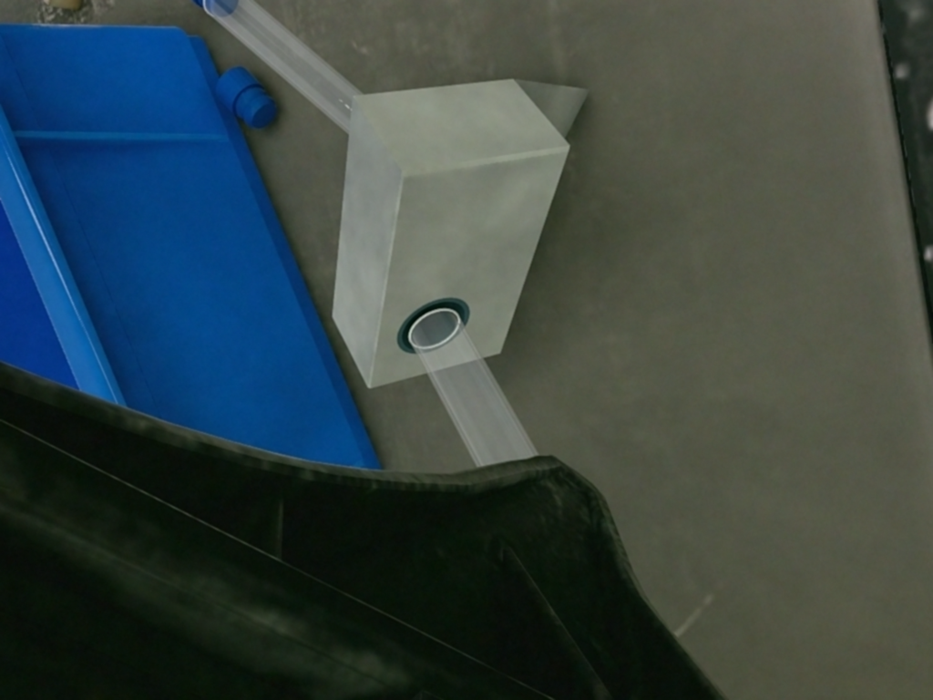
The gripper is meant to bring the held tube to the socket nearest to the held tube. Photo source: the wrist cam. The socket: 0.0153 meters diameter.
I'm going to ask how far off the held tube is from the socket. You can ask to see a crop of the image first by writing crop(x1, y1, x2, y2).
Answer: crop(310, 270, 580, 540)
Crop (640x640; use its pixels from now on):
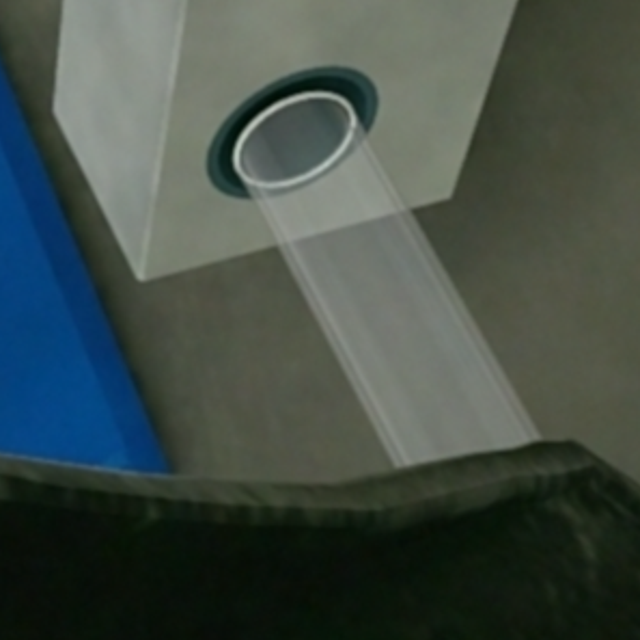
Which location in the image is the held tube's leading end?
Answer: (294, 139)
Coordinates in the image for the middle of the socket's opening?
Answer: (293, 134)
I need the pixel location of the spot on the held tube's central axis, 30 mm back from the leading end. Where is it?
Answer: (434, 391)
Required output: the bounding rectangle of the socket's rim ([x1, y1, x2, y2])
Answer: [218, 75, 366, 190]
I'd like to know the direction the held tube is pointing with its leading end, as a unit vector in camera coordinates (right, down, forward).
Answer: [-0.41, -0.72, 0.56]
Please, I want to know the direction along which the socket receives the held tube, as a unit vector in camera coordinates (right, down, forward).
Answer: [-0.44, -0.73, 0.52]
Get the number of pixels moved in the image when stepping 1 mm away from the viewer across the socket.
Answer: 6.0
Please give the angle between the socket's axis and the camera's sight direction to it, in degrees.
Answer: 56°
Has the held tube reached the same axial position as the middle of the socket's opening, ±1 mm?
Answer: Yes
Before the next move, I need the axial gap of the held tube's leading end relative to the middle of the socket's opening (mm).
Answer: 0.8 mm
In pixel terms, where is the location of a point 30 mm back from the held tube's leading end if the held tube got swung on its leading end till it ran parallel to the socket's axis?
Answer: (444, 394)
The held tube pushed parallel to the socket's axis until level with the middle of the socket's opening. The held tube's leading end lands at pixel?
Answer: (290, 133)
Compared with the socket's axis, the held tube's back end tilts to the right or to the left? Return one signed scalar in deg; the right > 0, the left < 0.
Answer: -1
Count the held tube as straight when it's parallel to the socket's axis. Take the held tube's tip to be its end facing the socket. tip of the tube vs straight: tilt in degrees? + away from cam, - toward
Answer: +3°
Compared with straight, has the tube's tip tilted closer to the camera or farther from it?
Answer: Farther from the camera.
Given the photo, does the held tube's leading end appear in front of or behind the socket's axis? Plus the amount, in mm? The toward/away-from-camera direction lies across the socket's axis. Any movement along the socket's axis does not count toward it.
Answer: In front, 0.4 mm
